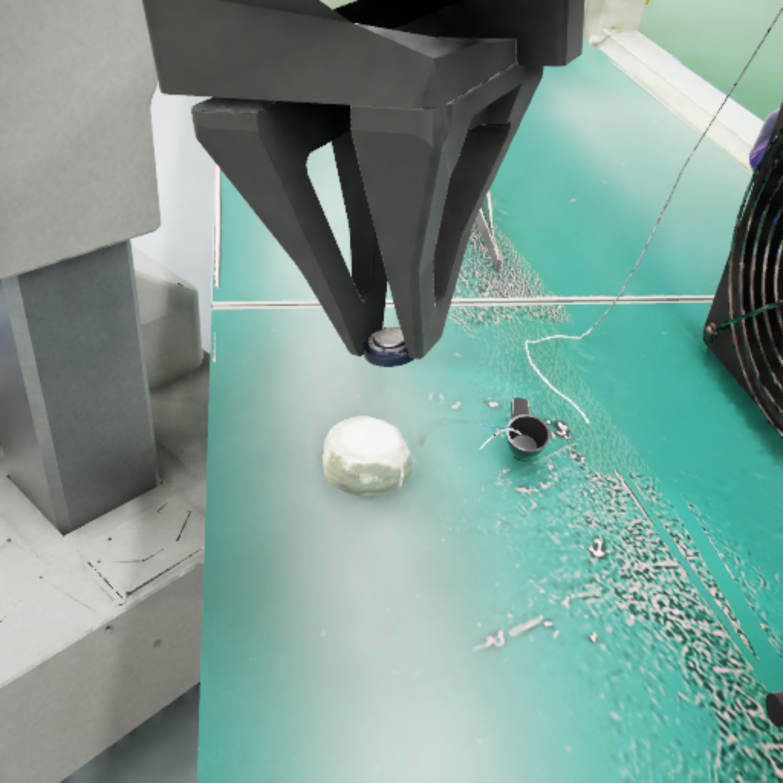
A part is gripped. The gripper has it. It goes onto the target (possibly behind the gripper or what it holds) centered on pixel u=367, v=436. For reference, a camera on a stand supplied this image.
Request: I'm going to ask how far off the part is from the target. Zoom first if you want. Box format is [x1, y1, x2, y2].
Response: [300, 290, 500, 490]
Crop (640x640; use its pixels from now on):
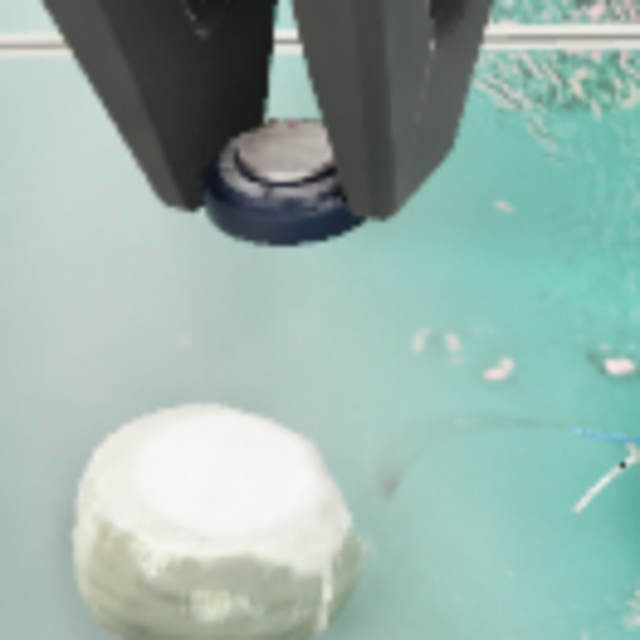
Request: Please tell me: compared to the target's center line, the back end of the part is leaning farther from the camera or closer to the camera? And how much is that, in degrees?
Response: farther, 2°
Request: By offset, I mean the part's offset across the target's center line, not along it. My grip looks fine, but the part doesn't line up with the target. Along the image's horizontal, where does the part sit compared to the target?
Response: To the right of it.
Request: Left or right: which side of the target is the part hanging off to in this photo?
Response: right
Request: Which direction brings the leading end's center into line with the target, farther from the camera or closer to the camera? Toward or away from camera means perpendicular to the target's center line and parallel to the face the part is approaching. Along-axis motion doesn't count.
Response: closer
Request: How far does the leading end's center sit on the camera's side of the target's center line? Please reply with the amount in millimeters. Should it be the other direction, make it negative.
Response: -2
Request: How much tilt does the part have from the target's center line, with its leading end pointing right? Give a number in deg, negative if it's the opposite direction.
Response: 9
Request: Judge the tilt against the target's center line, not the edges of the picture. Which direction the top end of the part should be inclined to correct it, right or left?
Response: It should be inclined to the right.
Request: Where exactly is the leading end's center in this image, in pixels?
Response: (294, 196)
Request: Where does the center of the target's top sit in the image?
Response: (215, 471)
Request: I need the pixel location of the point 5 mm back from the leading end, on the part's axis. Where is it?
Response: (289, 146)
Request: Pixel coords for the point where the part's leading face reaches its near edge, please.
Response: (290, 246)
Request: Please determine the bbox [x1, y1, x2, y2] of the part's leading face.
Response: [202, 149, 385, 246]
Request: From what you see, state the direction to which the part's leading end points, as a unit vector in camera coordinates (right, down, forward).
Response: [0.08, 0.82, 0.56]
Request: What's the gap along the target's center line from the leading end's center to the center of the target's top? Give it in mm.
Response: 29 mm
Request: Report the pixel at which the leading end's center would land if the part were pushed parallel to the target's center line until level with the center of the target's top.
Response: (270, 458)
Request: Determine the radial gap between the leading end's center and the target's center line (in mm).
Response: 6 mm
